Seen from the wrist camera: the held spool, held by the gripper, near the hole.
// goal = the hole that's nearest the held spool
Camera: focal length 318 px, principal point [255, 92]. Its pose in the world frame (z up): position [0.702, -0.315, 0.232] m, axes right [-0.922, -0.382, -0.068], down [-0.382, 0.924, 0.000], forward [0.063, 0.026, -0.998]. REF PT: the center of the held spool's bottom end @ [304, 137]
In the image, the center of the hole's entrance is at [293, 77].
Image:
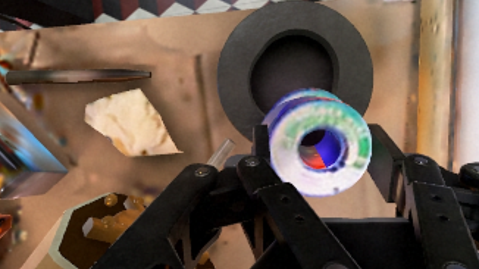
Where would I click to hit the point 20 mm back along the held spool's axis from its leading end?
[311, 149]
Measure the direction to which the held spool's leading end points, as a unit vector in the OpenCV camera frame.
[-0.02, -0.19, 0.98]
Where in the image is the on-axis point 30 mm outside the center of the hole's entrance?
[297, 75]
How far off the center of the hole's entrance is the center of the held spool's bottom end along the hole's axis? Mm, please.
Can't tell exactly from nearly end-on: roughly 0 to 19 mm. A look from the side would settle it.
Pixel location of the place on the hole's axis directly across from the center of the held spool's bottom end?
[294, 77]
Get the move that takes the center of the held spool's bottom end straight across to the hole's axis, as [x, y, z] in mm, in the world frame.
[18.8, -30.1, 0.0]
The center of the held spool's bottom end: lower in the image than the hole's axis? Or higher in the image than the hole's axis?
Lower
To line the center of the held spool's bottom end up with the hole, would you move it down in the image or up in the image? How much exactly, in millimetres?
35 mm up
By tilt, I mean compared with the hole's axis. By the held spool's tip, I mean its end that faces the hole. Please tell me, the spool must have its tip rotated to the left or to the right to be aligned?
To the right.
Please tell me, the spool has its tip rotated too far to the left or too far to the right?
Too far to the left.
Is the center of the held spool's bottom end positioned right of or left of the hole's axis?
Right
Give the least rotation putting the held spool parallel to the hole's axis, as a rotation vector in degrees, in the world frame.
[8, 9, 0]
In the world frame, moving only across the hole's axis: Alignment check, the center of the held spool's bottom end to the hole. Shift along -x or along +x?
+x
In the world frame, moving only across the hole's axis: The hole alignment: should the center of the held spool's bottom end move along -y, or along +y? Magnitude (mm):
30 mm -y
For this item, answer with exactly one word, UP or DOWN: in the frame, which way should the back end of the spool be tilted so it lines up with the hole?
UP
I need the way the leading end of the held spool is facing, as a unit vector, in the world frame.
[0.15, -0.14, -0.98]
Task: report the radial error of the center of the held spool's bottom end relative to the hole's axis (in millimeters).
35
